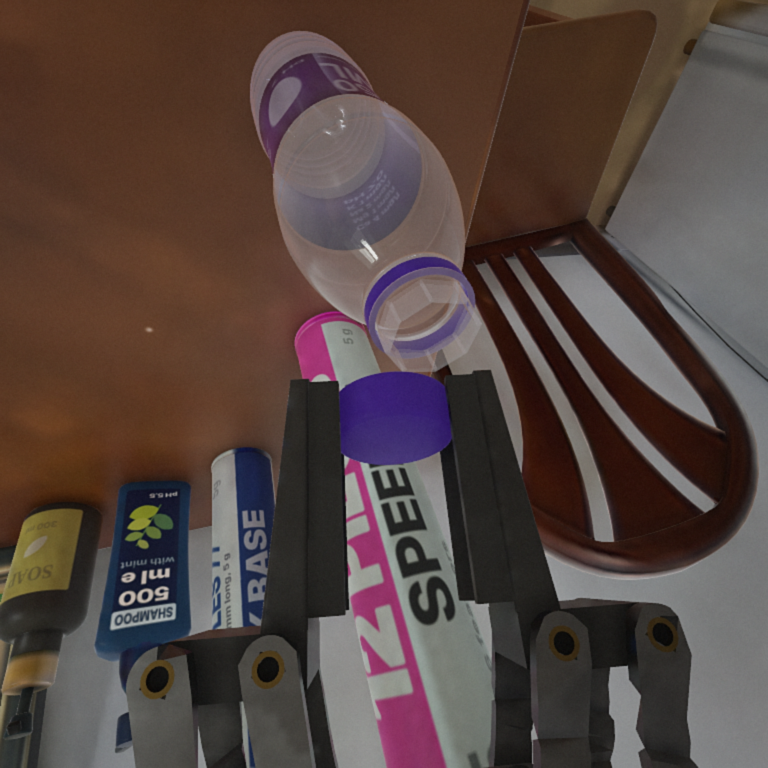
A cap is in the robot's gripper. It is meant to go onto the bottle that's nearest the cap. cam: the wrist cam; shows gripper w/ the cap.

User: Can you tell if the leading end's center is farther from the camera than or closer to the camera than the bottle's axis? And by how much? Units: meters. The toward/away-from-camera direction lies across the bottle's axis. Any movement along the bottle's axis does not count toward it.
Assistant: 0.0109 m farther
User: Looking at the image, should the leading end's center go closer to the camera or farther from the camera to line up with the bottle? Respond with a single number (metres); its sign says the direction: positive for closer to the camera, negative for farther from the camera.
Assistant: +0.0109
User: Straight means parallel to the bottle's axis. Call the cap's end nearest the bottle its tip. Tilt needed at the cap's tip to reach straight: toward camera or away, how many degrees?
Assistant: Away, 4°
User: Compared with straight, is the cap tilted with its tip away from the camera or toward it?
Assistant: It's tilted with its tip toward the camera.
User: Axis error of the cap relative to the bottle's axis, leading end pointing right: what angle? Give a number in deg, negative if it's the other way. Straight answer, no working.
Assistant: +14
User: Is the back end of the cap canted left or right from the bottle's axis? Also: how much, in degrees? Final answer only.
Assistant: 14° left
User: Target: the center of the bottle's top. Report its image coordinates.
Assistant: (434, 338)
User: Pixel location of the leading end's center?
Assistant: (391, 404)
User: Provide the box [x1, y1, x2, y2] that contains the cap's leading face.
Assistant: [333, 371, 449, 431]
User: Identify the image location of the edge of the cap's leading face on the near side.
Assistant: (371, 373)
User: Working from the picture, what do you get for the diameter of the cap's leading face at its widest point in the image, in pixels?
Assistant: 117
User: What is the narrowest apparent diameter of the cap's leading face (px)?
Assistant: 60
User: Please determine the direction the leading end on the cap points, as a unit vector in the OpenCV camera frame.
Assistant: [-0.07, -0.83, 0.55]
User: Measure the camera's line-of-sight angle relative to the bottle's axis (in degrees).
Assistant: 47
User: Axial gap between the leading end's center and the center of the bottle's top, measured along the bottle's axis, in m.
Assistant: 0.0063 m
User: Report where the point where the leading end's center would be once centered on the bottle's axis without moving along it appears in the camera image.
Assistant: (442, 353)
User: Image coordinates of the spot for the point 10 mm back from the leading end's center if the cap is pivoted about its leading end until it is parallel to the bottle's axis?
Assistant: (401, 432)
